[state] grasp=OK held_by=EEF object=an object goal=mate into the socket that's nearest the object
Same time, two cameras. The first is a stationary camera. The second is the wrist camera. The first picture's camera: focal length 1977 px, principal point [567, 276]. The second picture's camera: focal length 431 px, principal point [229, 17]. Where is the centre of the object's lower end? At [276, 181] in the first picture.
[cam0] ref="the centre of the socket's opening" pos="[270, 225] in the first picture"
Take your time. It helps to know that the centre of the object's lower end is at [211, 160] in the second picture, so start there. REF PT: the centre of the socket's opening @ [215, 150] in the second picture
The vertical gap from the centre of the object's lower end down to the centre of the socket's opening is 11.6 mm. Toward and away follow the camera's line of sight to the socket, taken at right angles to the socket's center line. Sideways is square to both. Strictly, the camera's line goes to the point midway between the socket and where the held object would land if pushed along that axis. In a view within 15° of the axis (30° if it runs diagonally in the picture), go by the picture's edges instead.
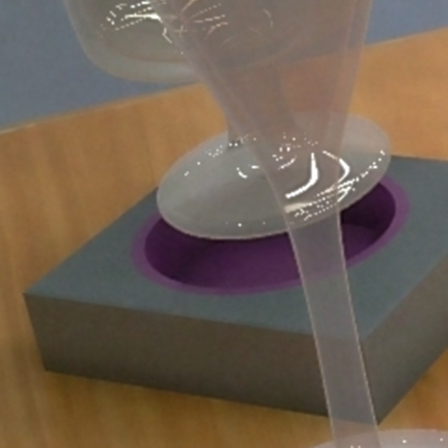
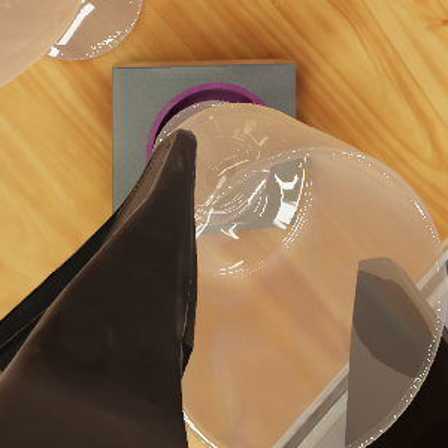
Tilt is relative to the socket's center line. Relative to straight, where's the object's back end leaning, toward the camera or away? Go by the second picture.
It's leaning toward the camera.
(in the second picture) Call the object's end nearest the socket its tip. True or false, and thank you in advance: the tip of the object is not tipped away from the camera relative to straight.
False
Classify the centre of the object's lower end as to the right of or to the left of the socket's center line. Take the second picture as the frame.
Left
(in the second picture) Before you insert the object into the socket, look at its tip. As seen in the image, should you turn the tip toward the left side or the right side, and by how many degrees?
The right side, 4 degrees
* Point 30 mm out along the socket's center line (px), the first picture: [246, 112]
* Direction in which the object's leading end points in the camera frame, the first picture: [0.18, 0.84, 0.51]
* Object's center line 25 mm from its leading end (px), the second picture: [223, 177]
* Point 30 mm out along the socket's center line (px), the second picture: [226, 171]
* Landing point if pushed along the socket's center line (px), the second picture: [208, 153]
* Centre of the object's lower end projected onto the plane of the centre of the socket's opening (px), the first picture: [285, 223]
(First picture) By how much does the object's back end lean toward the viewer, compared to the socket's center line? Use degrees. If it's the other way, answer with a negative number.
1
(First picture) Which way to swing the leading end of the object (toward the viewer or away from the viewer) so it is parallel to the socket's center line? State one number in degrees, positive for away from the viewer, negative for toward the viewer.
-1
